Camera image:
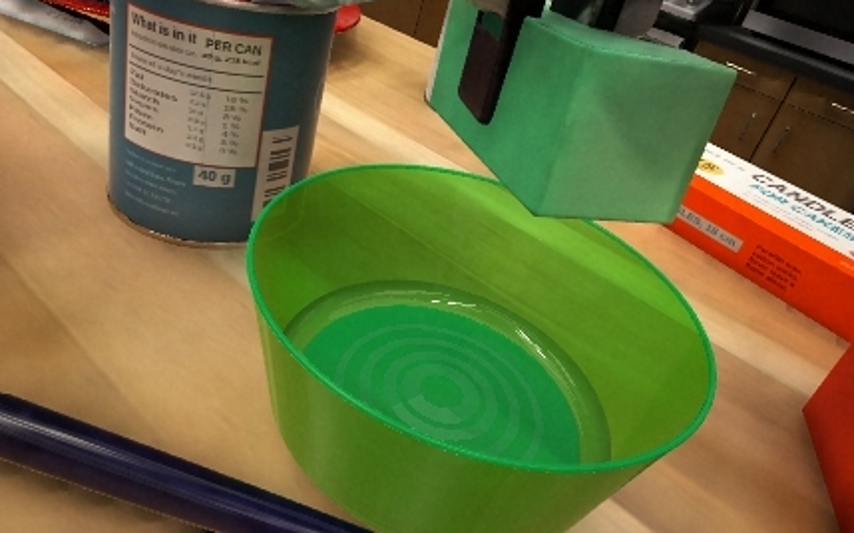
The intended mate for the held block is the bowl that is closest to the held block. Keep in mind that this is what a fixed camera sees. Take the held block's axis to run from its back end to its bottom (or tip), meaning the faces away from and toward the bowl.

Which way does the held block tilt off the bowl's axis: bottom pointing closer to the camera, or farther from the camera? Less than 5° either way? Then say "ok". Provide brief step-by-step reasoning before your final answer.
If it were straight, the held block would be seen about 69° from end-on
It's seen about 72° from end-on
Its back end leans 72 - 69 = 3° farther from the camera, so its bottom points closer to the camera
Answer: ok

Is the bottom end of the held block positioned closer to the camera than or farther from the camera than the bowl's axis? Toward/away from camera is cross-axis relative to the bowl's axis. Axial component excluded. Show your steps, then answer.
Bottom at (533, 157), bowl at (483, 273)
Gap along the axis ≈ 25.0 mm
Pushed straight in, it lands at (505, 233)
Its miss has a component of 44.5 px farther from the camera
Scale that way ≈ 1.8 px/mm
Offset = 44.5 / 1.8 = 24.7 mm
Answer: farther

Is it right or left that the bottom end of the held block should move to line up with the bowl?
left

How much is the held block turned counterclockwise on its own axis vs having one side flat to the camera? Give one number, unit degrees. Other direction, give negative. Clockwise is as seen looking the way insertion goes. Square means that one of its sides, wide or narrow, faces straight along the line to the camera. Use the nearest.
+32

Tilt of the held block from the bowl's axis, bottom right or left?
right

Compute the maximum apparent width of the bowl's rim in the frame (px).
480

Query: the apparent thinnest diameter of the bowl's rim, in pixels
260

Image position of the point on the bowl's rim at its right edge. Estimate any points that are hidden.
(710, 356)

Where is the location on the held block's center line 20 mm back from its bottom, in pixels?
(554, 86)

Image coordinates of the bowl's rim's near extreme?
(423, 434)

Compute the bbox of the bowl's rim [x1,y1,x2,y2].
[253, 166, 711, 463]

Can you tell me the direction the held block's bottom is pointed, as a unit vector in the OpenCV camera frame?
[-0.20, 0.88, 0.43]

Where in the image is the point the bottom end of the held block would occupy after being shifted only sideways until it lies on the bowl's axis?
(513, 189)
